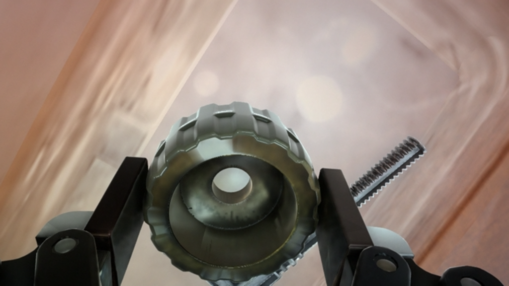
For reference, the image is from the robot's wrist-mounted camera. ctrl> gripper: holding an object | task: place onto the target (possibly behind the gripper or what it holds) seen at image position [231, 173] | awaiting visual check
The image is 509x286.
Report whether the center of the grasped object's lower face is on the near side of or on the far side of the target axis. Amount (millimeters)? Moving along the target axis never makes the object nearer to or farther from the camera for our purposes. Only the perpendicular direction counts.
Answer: 0.5 mm to the near side
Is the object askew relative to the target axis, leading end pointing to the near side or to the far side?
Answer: near side
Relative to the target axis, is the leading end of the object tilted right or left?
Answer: left
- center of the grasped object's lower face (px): (231, 174)
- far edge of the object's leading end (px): (232, 237)
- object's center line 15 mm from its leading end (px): (232, 192)
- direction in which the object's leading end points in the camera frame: [-0.10, -0.35, 0.93]
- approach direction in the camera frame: [-0.07, -0.28, 0.96]
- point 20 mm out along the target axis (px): (231, 193)
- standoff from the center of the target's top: 3.0 mm
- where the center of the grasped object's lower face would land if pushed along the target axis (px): (231, 171)
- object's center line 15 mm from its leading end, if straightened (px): (231, 190)
